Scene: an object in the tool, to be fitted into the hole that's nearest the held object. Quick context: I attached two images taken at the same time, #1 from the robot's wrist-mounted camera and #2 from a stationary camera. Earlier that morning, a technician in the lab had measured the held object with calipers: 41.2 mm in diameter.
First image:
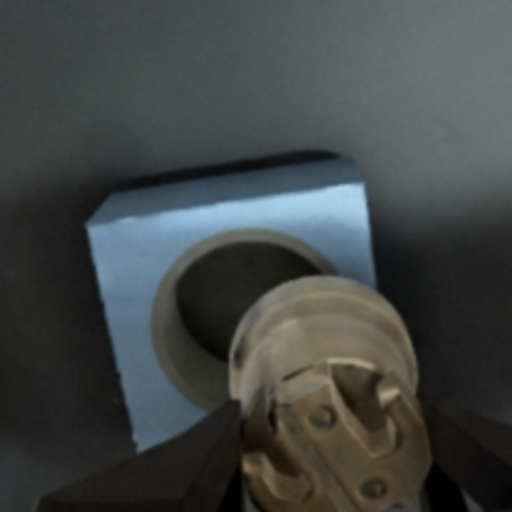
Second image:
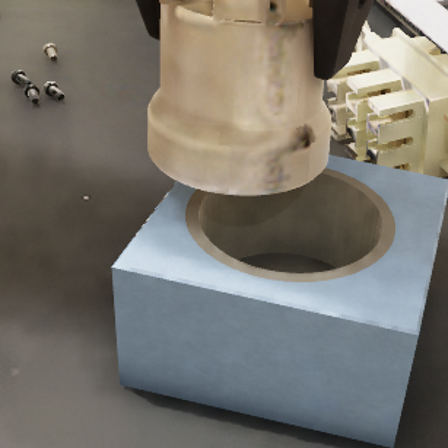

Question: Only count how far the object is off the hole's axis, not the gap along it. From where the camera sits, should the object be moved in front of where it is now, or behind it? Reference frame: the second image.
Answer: in front
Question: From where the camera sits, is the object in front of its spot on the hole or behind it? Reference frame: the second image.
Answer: behind
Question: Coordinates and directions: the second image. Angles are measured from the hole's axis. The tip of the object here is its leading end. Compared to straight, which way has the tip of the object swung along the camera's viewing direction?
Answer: Toward the camera
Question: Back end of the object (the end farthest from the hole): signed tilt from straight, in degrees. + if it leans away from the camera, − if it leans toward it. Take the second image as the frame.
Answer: 2.8°
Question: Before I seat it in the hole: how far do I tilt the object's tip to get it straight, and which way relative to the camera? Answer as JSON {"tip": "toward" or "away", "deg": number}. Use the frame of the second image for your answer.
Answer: {"tip": "away", "deg": 2.8}
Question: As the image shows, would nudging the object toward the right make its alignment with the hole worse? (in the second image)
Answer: No
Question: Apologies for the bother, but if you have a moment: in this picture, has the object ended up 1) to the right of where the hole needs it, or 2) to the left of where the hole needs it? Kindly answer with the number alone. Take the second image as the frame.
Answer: 2
